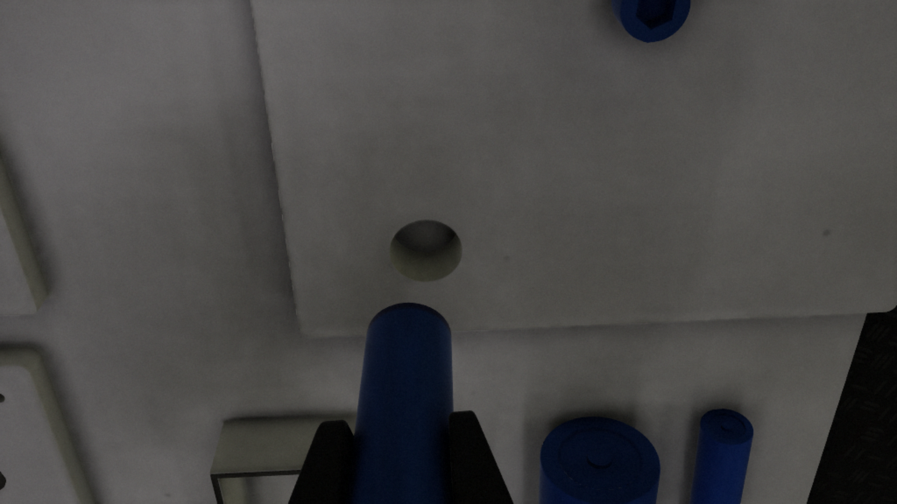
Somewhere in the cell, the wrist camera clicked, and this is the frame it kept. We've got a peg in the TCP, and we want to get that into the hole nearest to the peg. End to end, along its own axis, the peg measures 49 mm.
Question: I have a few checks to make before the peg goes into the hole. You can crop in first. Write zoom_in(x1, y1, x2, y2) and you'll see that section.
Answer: zoom_in(220, 0, 700, 480)
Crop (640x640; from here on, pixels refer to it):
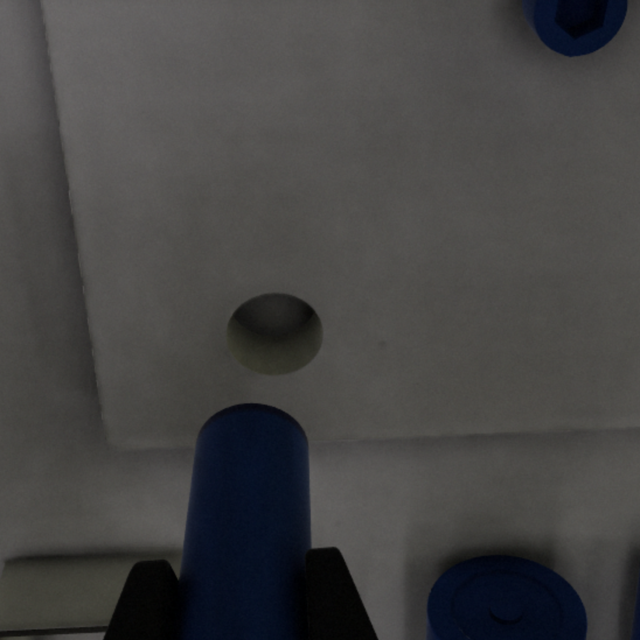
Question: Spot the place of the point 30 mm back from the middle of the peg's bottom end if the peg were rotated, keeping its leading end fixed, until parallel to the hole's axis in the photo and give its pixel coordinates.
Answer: (253, 603)
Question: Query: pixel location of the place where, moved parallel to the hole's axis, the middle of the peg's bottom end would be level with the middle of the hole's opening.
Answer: (251, 311)
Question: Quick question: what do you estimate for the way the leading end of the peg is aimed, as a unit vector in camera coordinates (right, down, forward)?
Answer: [-0.01, -0.52, 0.86]
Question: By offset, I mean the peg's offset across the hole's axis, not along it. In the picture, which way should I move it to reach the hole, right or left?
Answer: right
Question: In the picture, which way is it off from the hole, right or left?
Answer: left
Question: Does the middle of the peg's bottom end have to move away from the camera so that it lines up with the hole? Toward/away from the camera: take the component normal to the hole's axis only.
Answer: yes
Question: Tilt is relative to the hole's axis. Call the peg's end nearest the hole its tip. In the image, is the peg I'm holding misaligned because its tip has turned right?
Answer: Yes
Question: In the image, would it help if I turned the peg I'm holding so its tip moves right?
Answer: No
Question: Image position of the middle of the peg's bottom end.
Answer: (252, 447)
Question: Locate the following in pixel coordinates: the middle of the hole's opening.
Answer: (274, 335)
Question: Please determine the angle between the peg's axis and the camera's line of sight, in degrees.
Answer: 37 deg
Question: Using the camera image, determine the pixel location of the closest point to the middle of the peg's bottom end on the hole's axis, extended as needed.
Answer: (280, 474)
